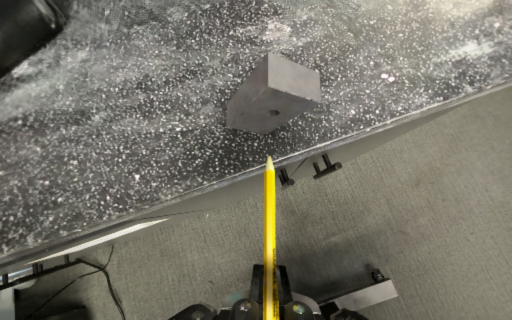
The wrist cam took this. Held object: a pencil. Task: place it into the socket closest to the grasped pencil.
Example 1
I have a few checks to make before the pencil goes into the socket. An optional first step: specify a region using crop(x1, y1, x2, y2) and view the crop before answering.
crop(220, 90, 330, 200)
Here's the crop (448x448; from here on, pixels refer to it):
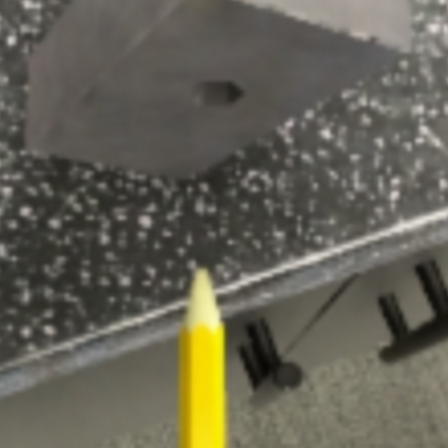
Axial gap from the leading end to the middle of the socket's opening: 31 mm
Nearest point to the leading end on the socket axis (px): [215, 262]
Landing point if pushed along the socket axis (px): [201, 104]
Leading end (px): [201, 268]
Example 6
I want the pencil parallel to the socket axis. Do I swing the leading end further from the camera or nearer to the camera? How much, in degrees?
Further, 2 deg
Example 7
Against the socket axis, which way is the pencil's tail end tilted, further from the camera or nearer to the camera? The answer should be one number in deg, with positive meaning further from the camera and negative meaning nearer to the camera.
2
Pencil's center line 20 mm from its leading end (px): [201, 384]
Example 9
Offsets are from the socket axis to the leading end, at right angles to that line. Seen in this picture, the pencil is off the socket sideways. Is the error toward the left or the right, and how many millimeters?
Toward the left, 2 mm
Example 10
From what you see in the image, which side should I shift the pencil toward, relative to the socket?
The right
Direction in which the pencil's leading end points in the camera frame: [0.01, -0.99, 0.16]
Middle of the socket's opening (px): [214, 94]
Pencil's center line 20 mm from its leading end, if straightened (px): [202, 383]
